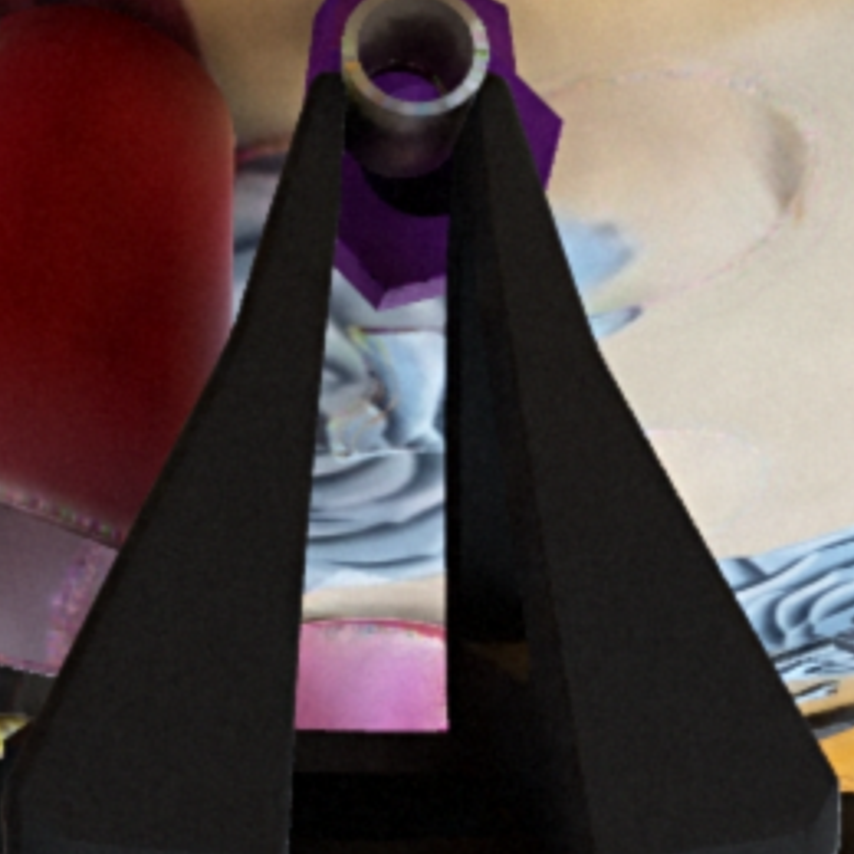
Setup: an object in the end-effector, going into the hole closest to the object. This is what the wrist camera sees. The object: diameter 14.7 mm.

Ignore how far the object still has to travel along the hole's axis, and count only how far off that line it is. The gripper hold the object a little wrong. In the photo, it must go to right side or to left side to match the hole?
Right side
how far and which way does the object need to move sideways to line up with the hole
4.3 mm right
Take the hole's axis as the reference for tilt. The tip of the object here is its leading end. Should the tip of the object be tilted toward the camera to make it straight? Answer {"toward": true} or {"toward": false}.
{"toward": false}
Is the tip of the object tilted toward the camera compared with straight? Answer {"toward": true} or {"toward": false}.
{"toward": true}
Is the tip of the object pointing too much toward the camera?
Yes
